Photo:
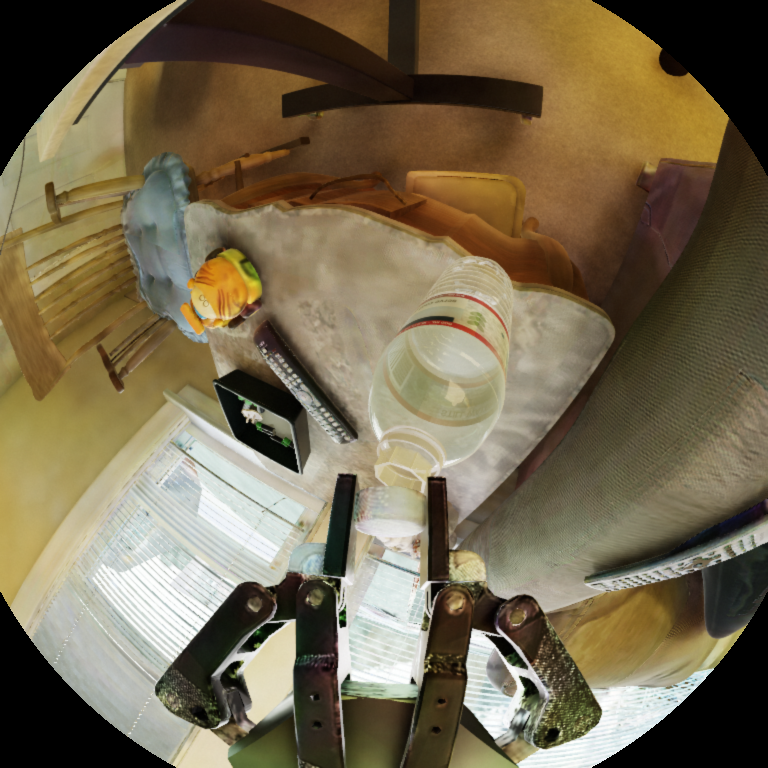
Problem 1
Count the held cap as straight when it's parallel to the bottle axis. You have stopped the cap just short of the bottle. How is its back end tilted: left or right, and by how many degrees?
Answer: Right, 20°
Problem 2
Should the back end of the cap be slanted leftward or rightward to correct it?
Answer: It should be slanted leftward.
